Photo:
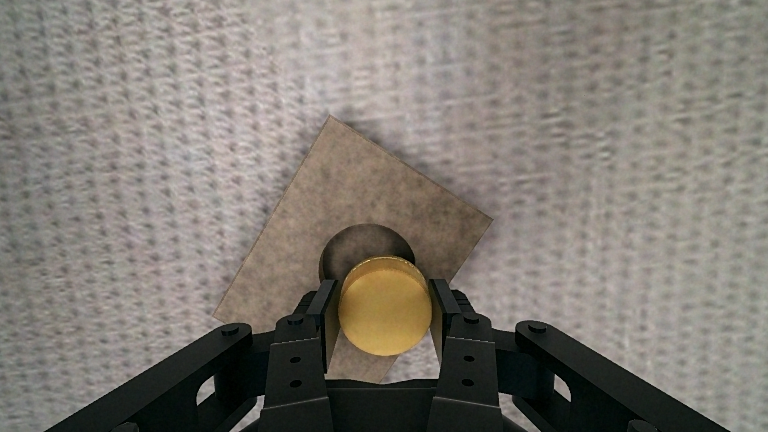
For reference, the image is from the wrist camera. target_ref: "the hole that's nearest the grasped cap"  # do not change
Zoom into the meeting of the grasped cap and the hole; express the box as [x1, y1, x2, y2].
[280, 180, 490, 390]
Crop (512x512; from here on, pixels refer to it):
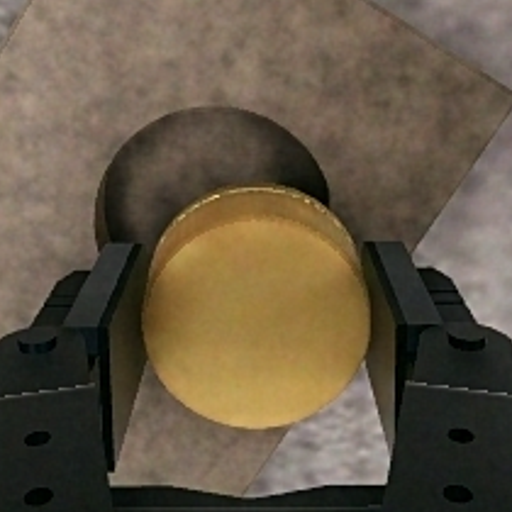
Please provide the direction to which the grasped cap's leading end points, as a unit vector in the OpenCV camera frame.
[-0.01, -0.19, 0.98]
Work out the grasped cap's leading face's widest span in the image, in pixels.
212 px
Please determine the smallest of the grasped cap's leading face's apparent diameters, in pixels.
198 px
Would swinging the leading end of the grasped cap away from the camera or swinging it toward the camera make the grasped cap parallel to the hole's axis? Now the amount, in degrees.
away, 1 degree
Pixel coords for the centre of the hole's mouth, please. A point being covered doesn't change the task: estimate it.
(214, 223)
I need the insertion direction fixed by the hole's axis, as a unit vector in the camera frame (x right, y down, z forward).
[0.00, -0.18, 0.98]
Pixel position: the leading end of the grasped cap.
(255, 283)
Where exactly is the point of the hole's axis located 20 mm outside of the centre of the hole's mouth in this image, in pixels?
(209, 263)
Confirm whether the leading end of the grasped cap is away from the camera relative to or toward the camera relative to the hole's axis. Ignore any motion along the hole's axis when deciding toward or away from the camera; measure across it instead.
away
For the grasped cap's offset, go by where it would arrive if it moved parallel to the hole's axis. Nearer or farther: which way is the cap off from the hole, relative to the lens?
Farther
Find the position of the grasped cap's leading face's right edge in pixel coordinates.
(361, 287)
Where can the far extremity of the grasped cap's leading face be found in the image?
(250, 380)
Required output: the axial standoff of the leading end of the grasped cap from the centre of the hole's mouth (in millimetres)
2.8 mm
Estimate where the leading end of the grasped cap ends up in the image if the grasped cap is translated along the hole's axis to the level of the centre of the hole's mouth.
(255, 277)
